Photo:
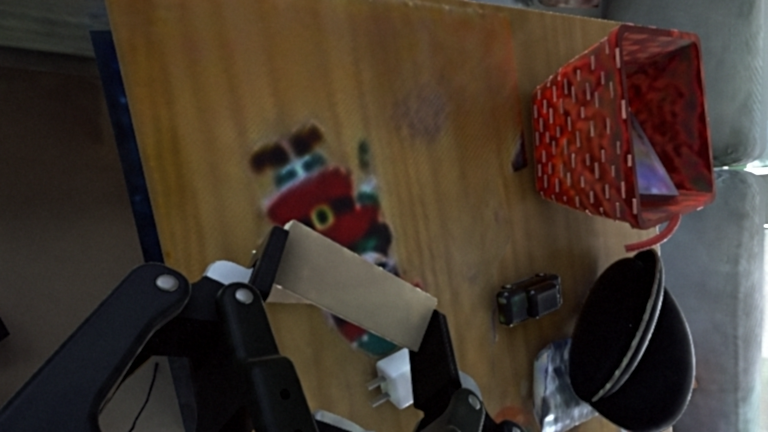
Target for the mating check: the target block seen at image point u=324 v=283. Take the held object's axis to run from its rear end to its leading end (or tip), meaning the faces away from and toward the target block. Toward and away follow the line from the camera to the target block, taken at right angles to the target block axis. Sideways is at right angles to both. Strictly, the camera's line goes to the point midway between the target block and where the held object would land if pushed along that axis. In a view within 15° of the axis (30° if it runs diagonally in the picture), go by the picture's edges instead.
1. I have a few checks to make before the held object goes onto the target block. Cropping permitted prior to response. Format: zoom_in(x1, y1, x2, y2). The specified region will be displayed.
zoom_in(140, 122, 450, 432)
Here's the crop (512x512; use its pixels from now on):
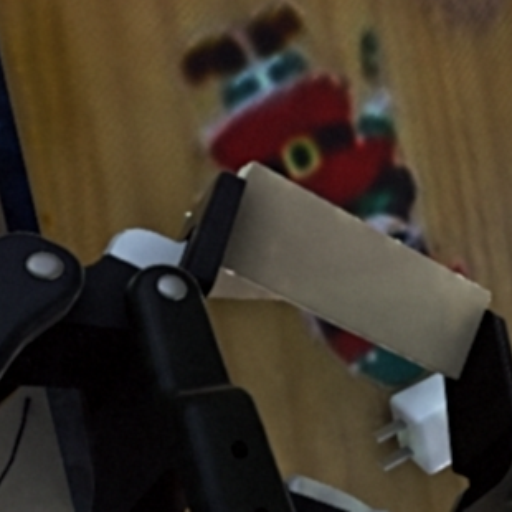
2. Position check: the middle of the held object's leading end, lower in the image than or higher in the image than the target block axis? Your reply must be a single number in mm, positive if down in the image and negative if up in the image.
-3
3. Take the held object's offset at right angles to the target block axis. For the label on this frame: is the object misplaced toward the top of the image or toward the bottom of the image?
Top
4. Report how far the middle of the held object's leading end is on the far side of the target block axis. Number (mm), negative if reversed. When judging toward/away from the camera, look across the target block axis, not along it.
-10
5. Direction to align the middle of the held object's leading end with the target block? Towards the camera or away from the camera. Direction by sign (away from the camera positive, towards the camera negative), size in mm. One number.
10
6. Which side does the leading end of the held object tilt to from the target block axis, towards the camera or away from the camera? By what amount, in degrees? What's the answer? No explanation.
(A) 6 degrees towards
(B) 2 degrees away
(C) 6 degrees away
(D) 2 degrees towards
C
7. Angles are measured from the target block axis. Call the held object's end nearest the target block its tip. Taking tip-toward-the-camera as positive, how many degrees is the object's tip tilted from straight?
-6 degrees
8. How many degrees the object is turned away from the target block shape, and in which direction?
22° clockwise
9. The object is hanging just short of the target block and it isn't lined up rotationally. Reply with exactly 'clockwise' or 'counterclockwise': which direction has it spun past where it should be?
clockwise
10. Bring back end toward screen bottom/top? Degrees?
Toward screen bottom, 7°
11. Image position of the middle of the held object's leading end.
x=342, y=274
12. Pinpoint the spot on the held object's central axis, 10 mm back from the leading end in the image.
x=356, y=276
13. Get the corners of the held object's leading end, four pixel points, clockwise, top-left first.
x=241, y=167, x=466, y=290, x=434, y=372, x=192, y=255
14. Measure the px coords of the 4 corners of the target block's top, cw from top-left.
x=199, y=221, x=402, y=240, x=393, y=304, x=187, y=298
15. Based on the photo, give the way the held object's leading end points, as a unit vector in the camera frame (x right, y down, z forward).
[-0.44, 0.14, 0.89]
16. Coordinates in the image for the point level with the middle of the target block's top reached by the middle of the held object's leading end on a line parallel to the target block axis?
x=284, y=247
